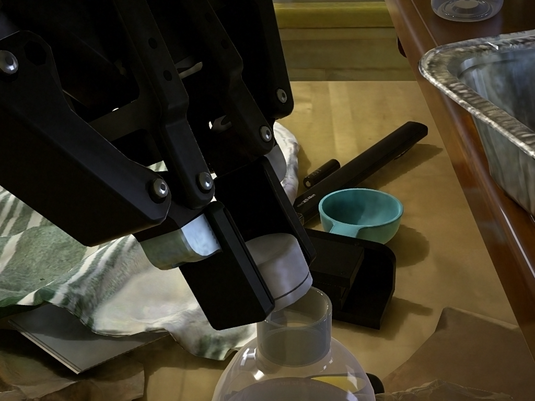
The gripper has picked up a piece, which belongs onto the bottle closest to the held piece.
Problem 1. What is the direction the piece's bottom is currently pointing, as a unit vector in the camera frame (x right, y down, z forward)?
[0.34, 0.90, 0.28]

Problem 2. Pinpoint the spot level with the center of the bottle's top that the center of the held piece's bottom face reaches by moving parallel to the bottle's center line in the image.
(273, 331)

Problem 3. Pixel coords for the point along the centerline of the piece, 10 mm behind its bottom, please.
(262, 265)

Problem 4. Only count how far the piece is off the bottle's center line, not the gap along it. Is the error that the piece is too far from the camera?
No

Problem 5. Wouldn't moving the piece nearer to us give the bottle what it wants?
No

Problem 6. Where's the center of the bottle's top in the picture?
(294, 305)

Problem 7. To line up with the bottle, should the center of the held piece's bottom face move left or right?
Right

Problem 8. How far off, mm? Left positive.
6.8 mm

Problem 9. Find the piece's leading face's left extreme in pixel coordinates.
(233, 306)

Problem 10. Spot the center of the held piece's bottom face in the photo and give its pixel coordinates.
(273, 293)

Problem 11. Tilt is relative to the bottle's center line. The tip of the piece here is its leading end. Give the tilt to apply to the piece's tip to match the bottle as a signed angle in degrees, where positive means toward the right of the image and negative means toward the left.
-20°

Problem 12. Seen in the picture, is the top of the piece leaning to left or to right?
left

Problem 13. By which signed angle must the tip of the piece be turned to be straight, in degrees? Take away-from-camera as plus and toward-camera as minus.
+11°

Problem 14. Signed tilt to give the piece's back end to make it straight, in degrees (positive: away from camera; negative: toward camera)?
-11°
